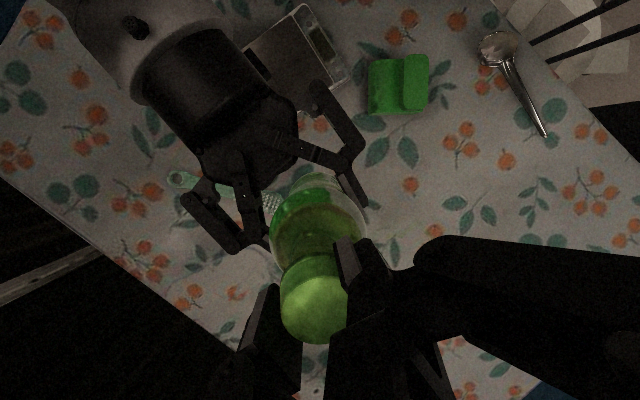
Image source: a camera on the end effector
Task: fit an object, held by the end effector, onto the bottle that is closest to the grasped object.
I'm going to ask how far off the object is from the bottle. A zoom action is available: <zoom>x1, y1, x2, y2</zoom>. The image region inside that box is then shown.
<zoom>220, 200, 380, 360</zoom>
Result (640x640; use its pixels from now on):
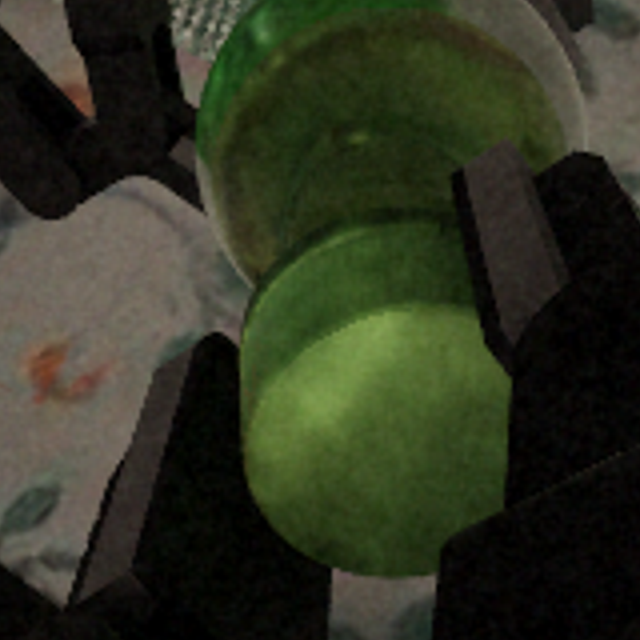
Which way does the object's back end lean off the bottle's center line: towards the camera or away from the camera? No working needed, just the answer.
away
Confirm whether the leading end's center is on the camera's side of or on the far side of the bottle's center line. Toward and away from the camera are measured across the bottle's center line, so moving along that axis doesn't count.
camera's side
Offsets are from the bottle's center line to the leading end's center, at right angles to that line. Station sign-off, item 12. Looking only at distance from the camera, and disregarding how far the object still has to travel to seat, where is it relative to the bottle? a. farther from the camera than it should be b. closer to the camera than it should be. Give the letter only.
b
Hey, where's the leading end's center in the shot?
(392, 338)
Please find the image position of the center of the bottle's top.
(390, 289)
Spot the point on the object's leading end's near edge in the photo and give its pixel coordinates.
(397, 204)
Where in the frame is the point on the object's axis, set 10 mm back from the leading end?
(404, 402)
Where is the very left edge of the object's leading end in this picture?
(239, 346)
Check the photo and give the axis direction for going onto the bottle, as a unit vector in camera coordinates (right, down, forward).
[0.00, -0.17, 0.99]
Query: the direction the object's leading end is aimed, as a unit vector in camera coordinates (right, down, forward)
[-0.12, -0.34, 0.93]
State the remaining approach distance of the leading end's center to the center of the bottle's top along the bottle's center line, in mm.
18 mm
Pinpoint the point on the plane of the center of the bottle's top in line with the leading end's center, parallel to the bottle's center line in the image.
(393, 268)
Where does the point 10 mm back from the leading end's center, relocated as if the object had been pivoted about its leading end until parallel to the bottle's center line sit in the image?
(391, 386)
